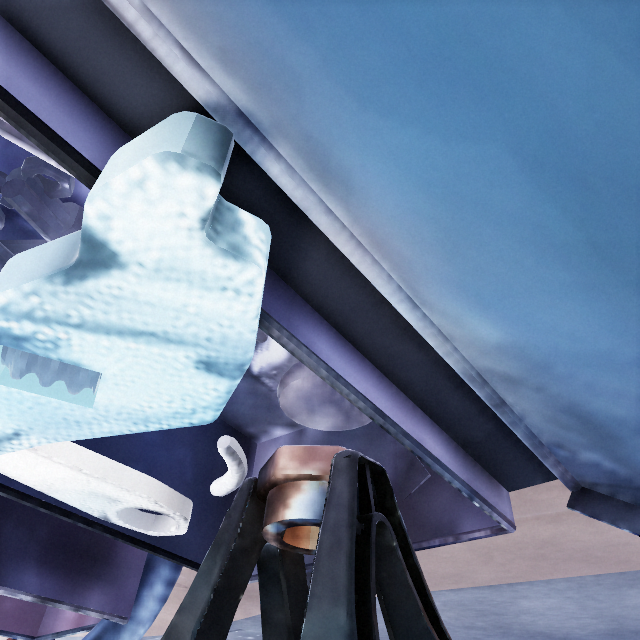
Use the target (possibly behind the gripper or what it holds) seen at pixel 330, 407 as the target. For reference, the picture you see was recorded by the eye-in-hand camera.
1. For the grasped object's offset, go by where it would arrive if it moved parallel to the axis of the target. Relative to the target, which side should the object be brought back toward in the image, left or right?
Right
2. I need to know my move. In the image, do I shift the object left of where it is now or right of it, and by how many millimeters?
Right of it, 2 mm
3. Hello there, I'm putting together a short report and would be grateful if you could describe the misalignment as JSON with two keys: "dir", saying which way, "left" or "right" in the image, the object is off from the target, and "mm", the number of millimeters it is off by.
{"dir": "left", "mm": 2}
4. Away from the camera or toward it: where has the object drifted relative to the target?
Toward it
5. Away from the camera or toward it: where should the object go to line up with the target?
Away from it
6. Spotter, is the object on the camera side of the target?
Yes
